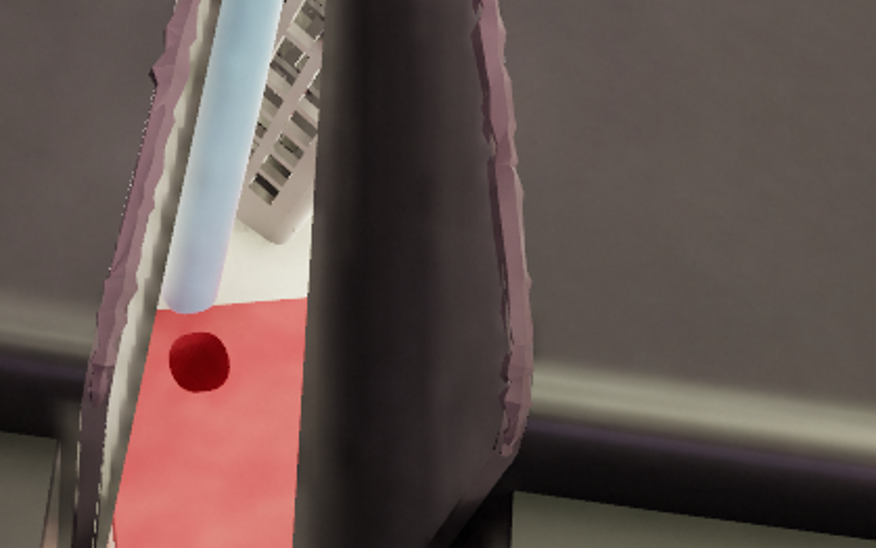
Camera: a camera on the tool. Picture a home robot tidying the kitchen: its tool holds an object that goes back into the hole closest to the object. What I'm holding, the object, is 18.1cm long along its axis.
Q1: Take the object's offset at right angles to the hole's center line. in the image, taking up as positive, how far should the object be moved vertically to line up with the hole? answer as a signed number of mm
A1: -7 mm
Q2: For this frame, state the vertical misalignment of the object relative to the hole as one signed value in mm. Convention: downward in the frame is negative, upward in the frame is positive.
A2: +7 mm
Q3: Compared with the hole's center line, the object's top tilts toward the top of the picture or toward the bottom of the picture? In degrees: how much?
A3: 0.5 deg down
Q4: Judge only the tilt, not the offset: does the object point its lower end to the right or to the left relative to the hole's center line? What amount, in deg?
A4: 7.5 deg right
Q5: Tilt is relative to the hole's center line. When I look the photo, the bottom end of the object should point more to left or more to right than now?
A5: left
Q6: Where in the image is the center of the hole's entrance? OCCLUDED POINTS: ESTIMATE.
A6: (199, 362)
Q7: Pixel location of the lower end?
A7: (189, 290)
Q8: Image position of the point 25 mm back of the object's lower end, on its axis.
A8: (201, 225)
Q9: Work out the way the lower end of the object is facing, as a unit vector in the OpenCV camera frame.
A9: [-0.07, 0.42, 0.91]
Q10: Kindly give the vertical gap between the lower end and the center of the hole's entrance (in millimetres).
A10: 10
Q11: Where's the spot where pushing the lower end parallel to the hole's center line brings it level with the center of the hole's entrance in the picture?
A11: (175, 312)
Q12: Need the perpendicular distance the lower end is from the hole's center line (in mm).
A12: 8
